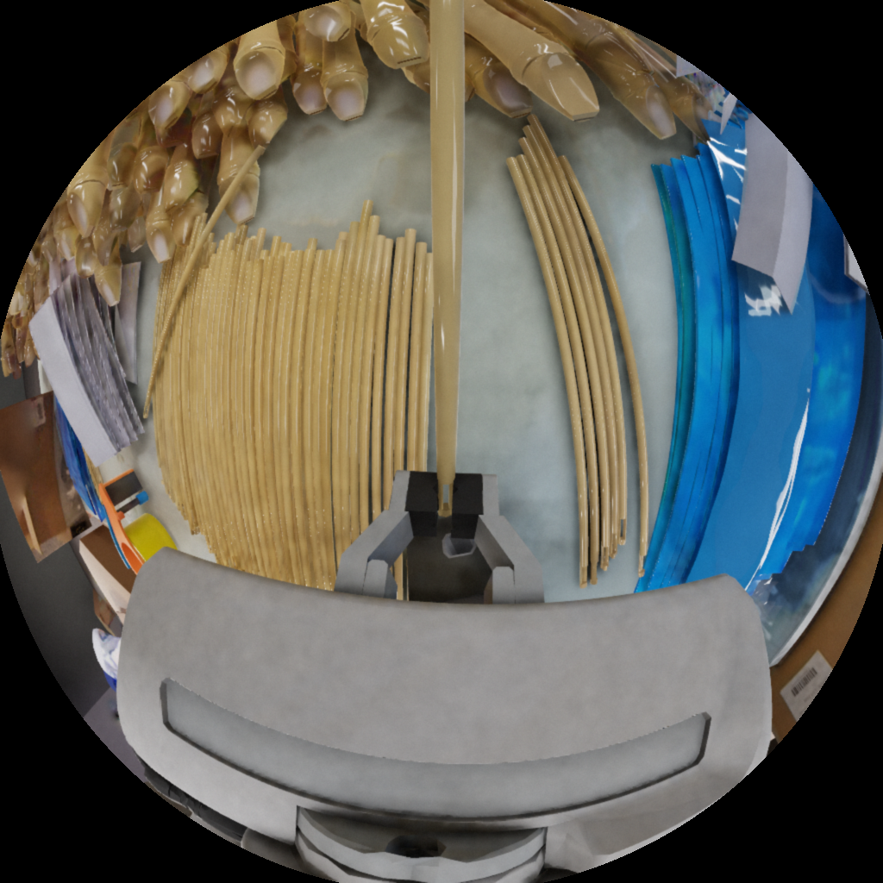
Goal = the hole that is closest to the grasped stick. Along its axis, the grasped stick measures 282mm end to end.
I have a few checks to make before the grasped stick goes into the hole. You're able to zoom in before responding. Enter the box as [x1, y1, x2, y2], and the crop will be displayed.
[390, 440, 520, 570]
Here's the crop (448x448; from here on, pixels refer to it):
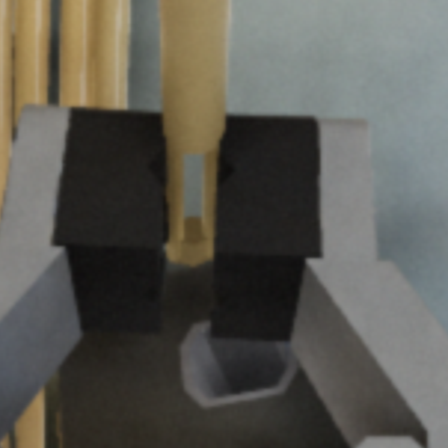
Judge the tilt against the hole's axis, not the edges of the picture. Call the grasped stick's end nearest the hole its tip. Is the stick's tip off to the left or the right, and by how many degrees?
The left, 13°
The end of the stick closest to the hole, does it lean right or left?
It leans left.
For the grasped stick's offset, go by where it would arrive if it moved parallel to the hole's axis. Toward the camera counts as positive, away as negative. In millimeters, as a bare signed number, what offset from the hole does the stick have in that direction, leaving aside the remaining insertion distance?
-6.5
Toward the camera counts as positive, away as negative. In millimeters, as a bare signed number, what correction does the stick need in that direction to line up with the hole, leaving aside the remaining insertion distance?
6.5
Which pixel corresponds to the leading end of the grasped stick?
(192, 252)
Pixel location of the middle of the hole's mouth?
(238, 357)
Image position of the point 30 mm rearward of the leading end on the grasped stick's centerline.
(194, 74)
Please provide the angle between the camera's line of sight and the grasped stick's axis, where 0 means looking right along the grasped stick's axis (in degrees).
32°
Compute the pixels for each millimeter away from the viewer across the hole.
7.3
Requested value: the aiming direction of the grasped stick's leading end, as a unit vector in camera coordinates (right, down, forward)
[0.00, 0.71, 0.71]
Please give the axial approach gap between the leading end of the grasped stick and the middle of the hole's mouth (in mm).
15.4 mm
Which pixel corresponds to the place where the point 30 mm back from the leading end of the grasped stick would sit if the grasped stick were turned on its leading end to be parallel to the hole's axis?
(118, 83)
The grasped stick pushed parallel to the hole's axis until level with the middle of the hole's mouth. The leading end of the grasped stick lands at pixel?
(220, 314)
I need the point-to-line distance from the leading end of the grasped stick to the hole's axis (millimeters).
6.5 mm
